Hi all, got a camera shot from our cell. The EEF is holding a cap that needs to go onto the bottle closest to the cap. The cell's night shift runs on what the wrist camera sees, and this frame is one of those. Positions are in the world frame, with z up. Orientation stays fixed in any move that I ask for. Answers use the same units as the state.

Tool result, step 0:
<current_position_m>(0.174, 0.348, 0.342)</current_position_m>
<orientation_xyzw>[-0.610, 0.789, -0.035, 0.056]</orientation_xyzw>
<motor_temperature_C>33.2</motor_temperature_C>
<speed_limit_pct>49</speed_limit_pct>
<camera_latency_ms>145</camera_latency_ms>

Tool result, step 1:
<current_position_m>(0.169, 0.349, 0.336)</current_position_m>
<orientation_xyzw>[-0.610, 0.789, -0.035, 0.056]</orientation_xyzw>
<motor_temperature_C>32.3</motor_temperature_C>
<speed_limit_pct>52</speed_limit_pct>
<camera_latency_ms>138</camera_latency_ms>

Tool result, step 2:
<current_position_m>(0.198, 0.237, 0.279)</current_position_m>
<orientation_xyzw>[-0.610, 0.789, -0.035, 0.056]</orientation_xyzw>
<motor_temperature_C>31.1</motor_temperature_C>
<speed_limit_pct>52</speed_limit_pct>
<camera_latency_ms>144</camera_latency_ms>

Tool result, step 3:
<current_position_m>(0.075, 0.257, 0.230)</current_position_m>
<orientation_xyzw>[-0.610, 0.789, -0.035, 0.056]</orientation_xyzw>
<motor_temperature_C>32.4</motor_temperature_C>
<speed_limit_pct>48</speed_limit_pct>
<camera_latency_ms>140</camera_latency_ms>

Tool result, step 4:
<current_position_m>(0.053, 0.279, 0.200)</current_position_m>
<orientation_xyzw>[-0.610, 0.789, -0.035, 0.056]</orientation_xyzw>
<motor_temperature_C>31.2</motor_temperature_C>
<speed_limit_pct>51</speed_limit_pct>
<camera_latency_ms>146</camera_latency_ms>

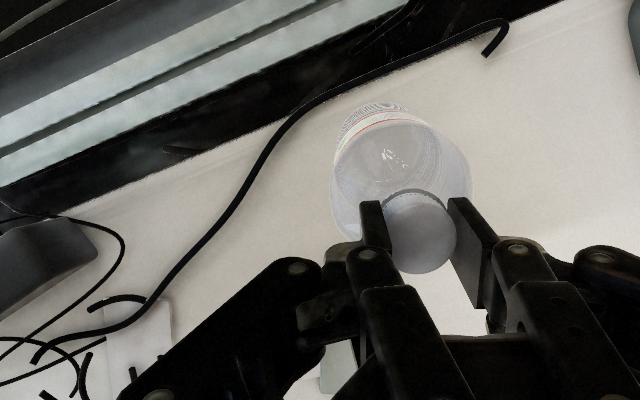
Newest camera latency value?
146 ms
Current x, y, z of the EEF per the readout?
(0.053, 0.279, 0.200)
